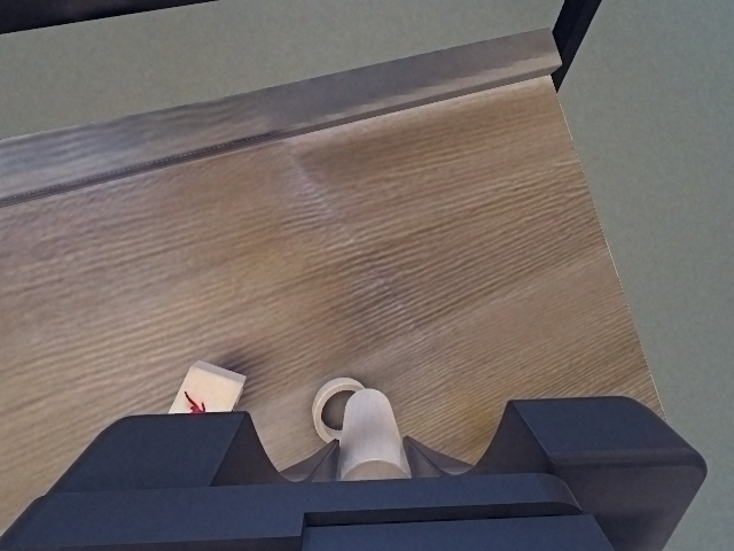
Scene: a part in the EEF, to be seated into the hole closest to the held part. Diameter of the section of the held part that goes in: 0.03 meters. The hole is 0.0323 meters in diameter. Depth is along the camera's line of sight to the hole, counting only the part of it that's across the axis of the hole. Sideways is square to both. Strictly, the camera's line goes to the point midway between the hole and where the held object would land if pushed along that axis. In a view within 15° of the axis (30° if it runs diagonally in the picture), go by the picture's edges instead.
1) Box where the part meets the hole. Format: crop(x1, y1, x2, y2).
crop(280, 310, 510, 540)
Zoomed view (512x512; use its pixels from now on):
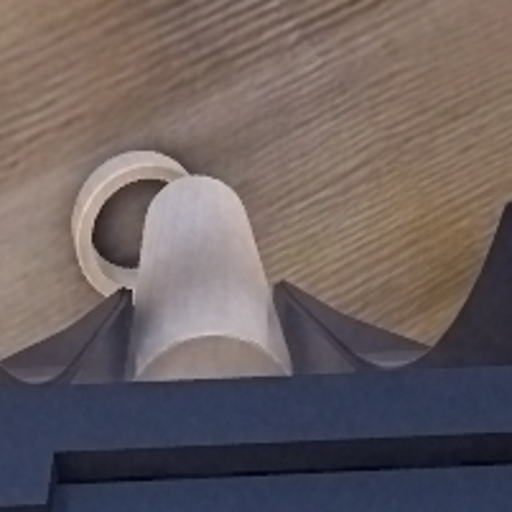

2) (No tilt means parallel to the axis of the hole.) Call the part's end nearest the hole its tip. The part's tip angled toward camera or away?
away

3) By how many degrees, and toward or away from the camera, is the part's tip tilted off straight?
9 degrees, away from the camera.

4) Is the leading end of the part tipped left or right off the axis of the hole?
Right

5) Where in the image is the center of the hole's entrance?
x=145, y=233

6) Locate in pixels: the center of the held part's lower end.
x=196, y=229

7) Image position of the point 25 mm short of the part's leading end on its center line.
x=199, y=264

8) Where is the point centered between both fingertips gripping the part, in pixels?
x=199, y=302

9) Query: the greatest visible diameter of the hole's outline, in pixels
117 px

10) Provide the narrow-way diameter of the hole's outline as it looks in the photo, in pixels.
103 px

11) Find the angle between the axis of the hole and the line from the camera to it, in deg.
24 degrees

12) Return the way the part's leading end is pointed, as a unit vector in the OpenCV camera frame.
[-0.02, 0.08, 1.00]

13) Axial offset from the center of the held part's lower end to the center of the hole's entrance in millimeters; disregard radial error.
16 mm

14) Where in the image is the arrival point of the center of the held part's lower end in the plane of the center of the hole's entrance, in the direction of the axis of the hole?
x=182, y=209
